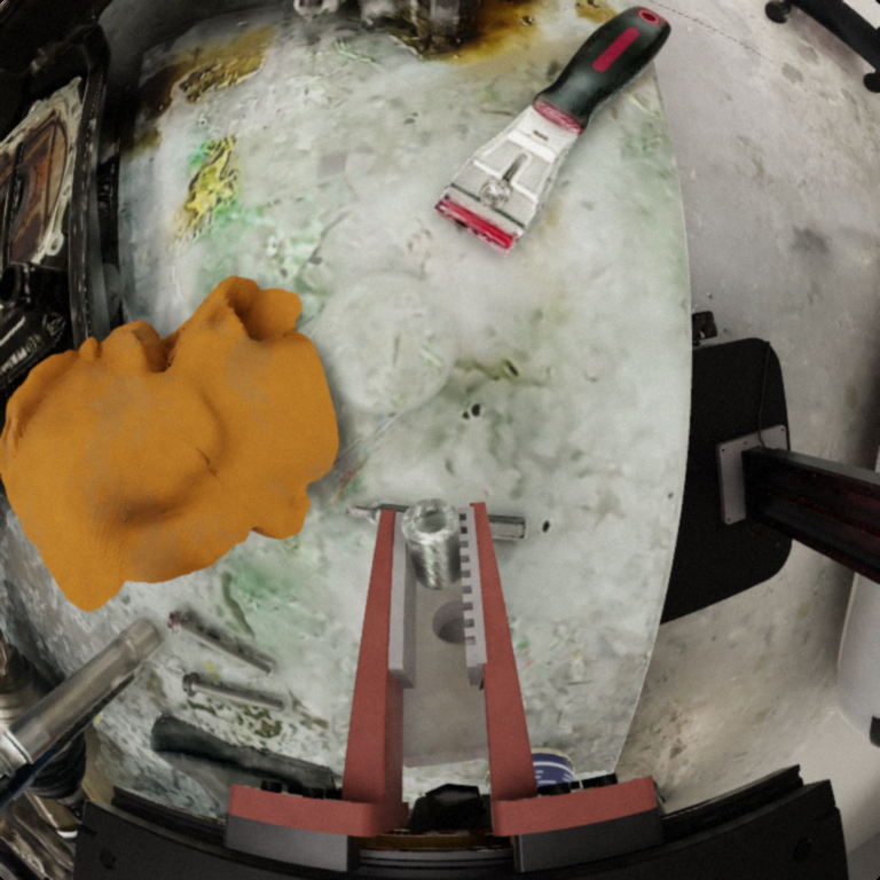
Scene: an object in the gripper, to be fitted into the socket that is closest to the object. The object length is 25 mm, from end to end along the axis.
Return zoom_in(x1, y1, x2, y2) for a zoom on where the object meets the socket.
zoom_in(360, 440, 600, 680)
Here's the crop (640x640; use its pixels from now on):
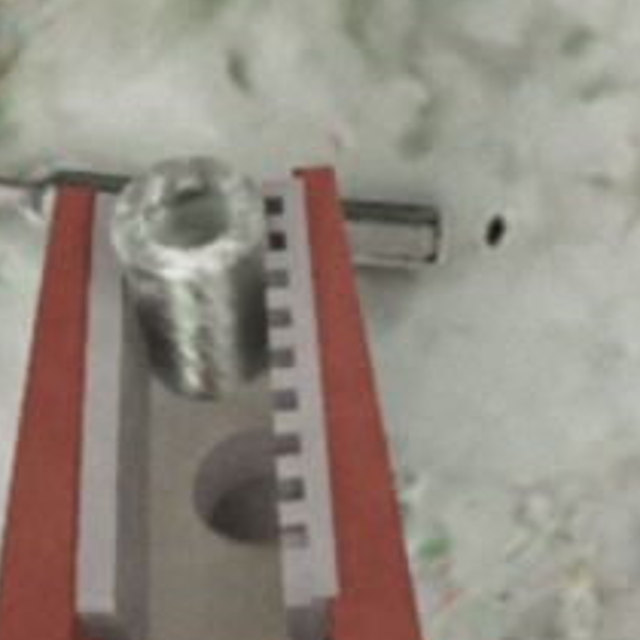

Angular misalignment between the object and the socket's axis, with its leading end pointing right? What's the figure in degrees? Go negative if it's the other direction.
0

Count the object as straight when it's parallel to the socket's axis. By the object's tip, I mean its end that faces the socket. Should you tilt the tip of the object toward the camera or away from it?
toward

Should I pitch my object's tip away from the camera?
No.

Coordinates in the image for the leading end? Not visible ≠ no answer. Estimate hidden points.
(215, 351)

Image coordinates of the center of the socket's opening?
(261, 487)

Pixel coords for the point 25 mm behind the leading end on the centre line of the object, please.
(186, 215)

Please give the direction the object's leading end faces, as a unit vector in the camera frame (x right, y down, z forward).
[0.10, 0.72, 0.69]

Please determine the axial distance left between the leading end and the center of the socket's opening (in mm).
37.8 mm

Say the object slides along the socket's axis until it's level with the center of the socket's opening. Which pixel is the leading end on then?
(249, 503)
